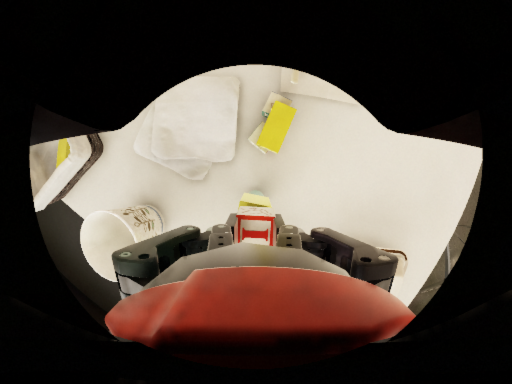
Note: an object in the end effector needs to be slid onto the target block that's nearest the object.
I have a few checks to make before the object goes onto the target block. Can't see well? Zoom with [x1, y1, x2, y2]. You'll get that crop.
[210, 180, 310, 280]
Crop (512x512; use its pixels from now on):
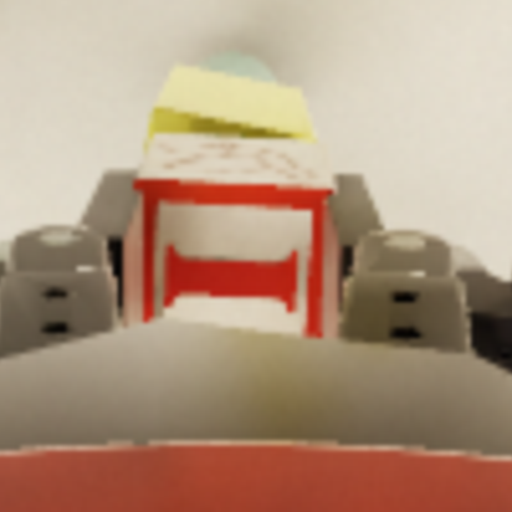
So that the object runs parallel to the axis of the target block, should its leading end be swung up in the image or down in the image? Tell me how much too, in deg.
Down, 2.1°
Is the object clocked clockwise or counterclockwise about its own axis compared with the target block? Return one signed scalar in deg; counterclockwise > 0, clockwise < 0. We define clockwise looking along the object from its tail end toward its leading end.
8.5
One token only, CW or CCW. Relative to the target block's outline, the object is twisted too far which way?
CCW
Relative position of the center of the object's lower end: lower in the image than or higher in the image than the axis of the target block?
Lower
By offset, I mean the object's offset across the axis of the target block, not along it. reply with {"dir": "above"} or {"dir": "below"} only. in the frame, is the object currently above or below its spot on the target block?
{"dir": "below"}
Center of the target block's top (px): [218, 202]
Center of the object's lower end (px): [235, 220]
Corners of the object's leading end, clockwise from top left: [152, 132], [327, 141], [316, 305], [147, 296]
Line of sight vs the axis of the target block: 14.1°
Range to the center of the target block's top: 20.7 cm
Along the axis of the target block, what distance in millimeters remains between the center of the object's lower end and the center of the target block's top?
Unclear when looking along the axis: roughly 0 to 9 mm. A side view would settle it.
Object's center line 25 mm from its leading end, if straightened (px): [235, 263]
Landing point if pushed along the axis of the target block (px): [236, 215]
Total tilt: 2.4°
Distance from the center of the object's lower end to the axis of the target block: 3.8 mm
